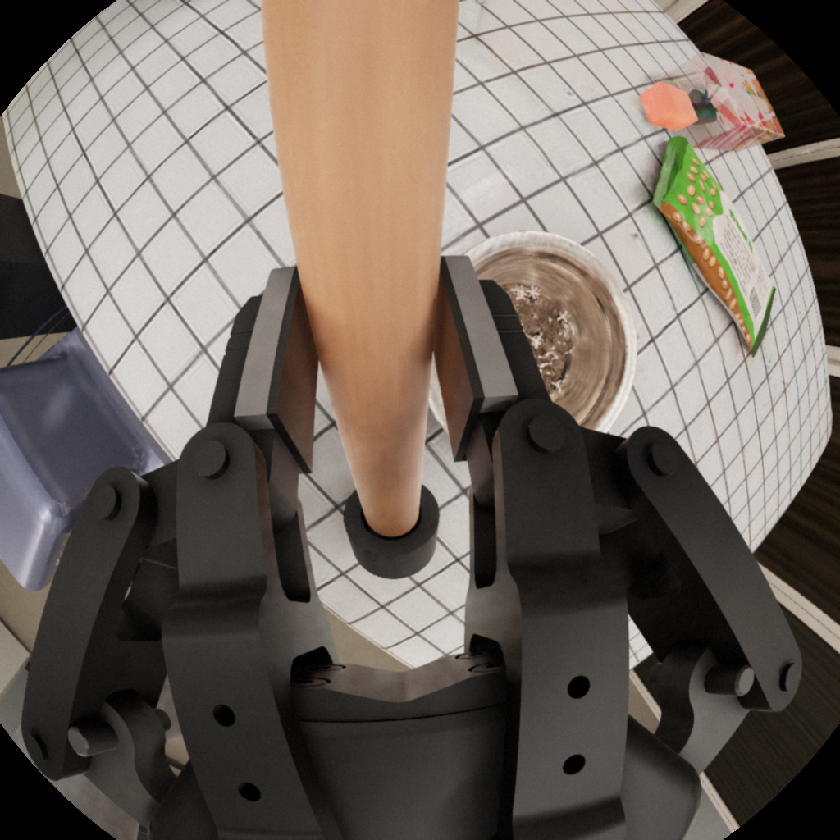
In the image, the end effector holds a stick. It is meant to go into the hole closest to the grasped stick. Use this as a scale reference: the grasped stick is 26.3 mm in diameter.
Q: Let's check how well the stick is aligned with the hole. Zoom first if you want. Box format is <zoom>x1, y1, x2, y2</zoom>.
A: <zoom>200, 310, 470, 580</zoom>
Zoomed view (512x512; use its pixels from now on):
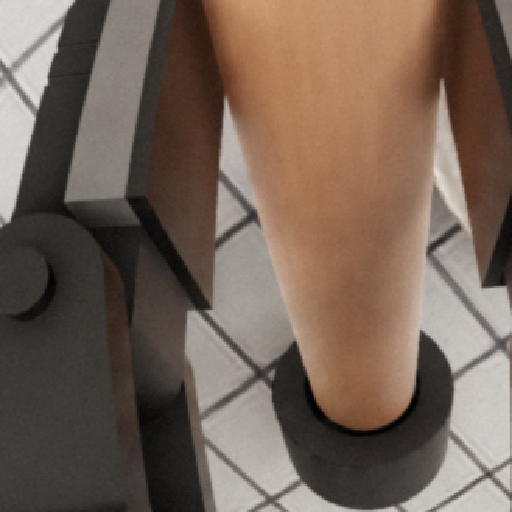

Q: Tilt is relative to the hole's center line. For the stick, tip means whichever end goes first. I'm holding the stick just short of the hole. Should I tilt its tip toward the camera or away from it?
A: Toward the camera.

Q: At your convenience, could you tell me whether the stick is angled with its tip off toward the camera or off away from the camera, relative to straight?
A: Away

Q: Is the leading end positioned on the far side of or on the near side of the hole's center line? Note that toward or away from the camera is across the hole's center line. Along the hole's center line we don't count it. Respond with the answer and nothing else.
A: near side

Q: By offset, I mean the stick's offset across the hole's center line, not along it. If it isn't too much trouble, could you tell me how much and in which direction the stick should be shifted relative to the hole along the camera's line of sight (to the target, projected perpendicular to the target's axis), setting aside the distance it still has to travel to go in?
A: 2.2 mm away from the camera
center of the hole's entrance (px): (362, 384)
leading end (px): (363, 383)
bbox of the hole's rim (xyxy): [304, 337, 420, 436]
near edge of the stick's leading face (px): (368, 431)
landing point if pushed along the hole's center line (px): (364, 391)
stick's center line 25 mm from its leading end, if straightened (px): (358, 327)
